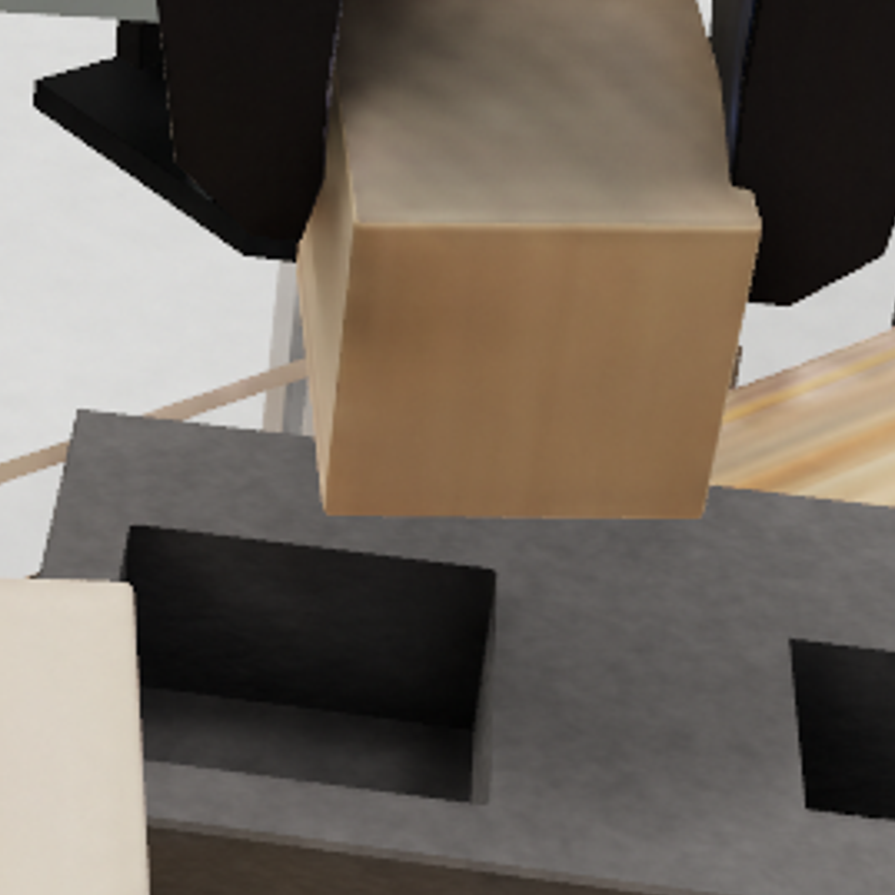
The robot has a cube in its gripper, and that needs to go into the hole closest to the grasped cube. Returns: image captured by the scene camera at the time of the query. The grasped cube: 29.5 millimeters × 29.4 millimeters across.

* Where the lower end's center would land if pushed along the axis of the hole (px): (453, 654)
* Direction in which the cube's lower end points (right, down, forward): [0.00, 0.78, 0.63]
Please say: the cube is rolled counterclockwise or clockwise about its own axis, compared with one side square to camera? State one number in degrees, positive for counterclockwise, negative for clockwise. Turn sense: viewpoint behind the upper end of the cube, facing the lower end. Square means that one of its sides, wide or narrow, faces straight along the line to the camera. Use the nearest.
12
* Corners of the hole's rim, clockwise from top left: (129, 523), (497, 569), (490, 806), (84, 752)
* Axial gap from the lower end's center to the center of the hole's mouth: 26.3 mm
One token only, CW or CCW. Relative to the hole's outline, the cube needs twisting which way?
CW
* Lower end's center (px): (490, 393)
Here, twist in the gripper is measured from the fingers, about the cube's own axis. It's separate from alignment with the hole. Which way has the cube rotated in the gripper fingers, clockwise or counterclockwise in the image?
Counterclockwise
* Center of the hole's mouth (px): (299, 656)
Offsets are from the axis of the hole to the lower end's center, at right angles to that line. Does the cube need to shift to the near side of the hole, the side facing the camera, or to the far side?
near
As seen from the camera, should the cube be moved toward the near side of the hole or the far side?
near
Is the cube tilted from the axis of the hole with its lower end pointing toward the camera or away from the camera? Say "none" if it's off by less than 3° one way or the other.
Away
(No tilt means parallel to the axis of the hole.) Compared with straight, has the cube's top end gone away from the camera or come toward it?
Toward
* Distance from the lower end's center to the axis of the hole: 13.2 mm
